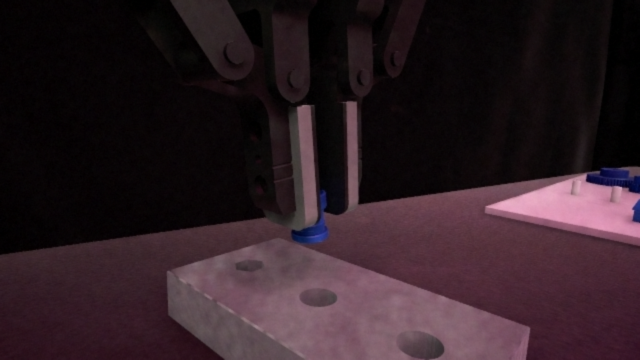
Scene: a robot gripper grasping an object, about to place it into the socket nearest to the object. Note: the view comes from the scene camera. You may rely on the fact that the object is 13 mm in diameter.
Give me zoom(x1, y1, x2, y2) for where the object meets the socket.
zoom(230, 180, 400, 350)
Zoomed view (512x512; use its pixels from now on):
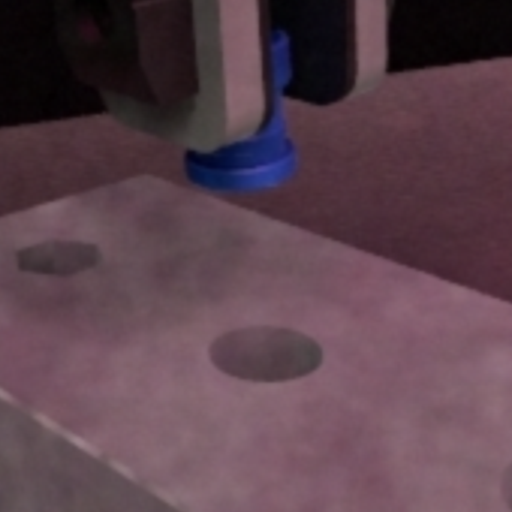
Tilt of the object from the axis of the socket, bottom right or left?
Right
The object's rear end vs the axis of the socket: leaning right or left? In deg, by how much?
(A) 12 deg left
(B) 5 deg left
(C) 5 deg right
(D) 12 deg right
B
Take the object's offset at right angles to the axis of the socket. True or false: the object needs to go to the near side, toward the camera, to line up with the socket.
False
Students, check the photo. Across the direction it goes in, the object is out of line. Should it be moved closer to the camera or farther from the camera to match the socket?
Farther
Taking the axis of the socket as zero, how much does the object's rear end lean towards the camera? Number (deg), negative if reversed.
4
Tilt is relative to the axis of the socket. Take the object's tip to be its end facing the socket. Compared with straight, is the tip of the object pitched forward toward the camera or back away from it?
The tip is pitched back away from the camera.
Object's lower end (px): [241, 170]
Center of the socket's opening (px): [265, 352]
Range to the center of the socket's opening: 14.6 cm
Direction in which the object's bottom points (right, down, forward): [0.06, 0.97, 0.24]
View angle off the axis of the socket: 62 deg
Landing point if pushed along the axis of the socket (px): [235, 374]
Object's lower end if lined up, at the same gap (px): [272, 156]
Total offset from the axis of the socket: 6.7 mm
